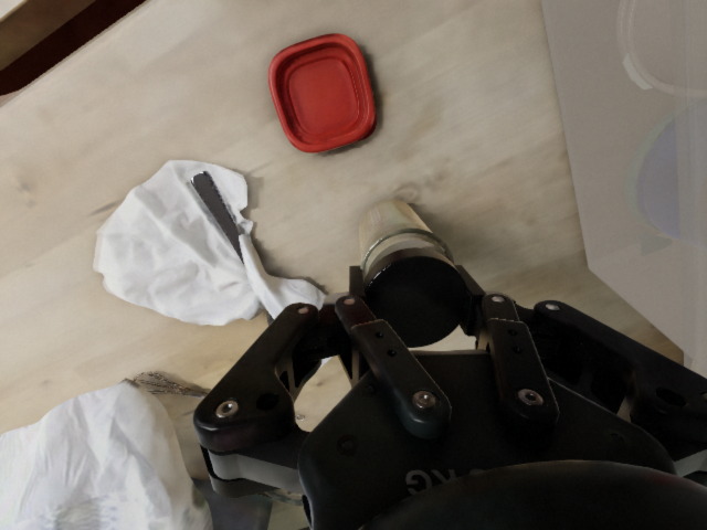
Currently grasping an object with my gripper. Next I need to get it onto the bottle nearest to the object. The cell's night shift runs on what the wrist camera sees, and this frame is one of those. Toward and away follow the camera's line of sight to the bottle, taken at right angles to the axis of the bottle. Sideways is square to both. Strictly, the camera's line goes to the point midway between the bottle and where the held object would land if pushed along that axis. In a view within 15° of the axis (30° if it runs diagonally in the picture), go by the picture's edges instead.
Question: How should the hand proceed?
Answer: Move the object 1.8 mm to the right and 4.5 mm nearer to the camera. Then slide it straight on.

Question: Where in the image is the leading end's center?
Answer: [411, 293]

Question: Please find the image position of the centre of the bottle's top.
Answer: [410, 282]

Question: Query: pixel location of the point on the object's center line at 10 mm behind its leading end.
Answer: [414, 304]

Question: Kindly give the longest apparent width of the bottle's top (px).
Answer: 90

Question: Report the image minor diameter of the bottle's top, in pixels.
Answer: 78

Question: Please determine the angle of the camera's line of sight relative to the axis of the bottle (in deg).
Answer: 28

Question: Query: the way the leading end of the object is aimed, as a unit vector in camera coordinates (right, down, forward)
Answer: [-0.01, -0.40, 0.92]

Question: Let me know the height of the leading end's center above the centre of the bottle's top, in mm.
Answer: 3.5

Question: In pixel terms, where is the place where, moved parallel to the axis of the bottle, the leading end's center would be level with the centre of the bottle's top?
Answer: [409, 290]

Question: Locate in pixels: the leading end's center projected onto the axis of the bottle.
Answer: [411, 285]
